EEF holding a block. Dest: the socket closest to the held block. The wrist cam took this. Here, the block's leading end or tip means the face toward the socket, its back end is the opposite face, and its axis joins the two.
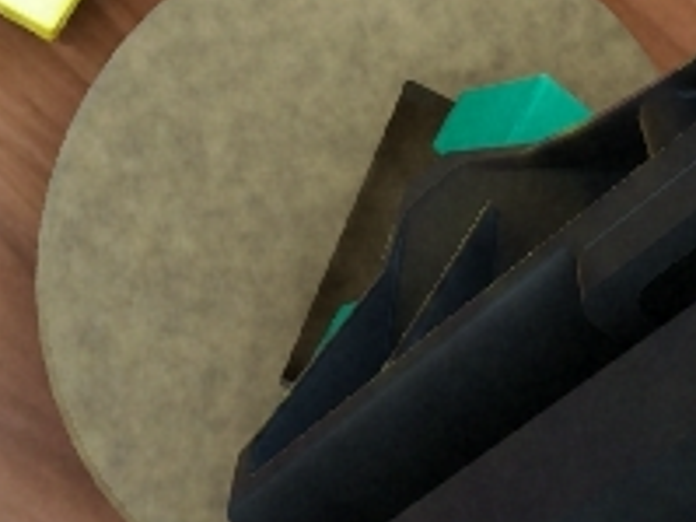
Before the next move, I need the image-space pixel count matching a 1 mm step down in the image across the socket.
5.2
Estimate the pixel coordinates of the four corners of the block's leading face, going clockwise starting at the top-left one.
[461, 89], [566, 169], [428, 445], [302, 372]
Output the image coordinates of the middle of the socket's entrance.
[417, 256]
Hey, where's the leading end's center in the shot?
[445, 262]
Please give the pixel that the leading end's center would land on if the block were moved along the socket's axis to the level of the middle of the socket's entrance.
[432, 260]
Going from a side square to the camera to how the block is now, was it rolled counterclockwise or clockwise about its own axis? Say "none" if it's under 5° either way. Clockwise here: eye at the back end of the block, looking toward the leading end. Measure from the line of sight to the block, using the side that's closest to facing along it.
Clockwise
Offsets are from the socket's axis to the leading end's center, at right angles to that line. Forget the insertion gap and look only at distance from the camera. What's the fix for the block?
Move it toward the camera.
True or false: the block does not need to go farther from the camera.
True
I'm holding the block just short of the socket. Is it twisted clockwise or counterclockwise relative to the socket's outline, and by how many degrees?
Clockwise, 9 degrees.
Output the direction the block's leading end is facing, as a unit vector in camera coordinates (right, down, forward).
[-0.52, 0.10, 0.85]
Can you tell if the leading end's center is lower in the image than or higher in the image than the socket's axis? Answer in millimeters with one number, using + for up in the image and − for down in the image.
-0.2
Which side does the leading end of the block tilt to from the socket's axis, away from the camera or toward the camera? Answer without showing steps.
Toward
